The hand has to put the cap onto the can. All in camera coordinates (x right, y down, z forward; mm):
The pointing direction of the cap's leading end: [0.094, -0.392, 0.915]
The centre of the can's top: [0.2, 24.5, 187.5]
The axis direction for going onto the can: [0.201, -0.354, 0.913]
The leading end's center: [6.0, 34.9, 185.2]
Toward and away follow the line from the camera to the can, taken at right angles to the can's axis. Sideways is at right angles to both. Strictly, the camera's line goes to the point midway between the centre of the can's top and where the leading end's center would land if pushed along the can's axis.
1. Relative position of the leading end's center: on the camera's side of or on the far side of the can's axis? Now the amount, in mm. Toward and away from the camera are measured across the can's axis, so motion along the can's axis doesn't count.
Far side, 6.3 mm
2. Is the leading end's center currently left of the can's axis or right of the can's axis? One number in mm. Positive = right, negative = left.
9.2
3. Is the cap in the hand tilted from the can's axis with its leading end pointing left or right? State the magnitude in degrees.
Left, 6 degrees
